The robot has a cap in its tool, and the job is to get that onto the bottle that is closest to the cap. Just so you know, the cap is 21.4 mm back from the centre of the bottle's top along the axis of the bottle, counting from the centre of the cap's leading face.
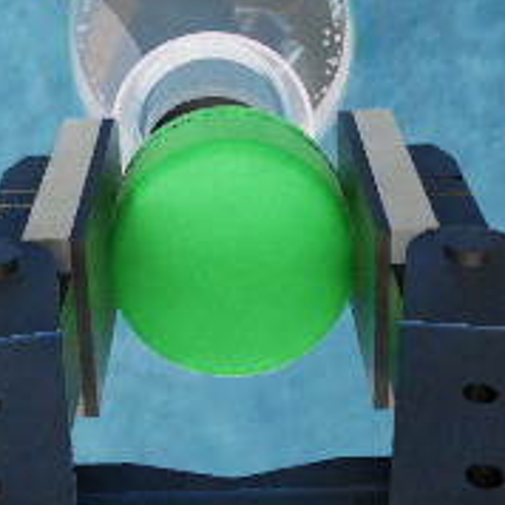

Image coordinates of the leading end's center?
(229, 219)
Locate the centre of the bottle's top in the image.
(212, 166)
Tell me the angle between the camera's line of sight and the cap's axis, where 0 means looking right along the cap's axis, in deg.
19°
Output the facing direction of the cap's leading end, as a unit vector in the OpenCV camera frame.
[0.00, -0.19, 0.98]
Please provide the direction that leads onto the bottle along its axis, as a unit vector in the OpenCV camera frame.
[-0.01, -0.25, 0.97]
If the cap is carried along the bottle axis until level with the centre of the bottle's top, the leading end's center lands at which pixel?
(226, 164)
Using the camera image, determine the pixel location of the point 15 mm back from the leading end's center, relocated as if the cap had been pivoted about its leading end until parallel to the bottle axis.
(232, 266)
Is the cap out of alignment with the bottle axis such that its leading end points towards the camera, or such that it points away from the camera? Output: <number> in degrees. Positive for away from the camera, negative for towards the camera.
3
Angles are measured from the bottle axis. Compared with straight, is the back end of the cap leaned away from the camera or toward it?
Toward the camera
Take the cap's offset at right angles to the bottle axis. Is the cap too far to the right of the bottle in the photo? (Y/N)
Y
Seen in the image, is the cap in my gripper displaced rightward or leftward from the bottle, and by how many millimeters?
Rightward, 2.1 mm
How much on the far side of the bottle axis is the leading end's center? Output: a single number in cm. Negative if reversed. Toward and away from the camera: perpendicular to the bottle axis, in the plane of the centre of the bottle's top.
-0.01
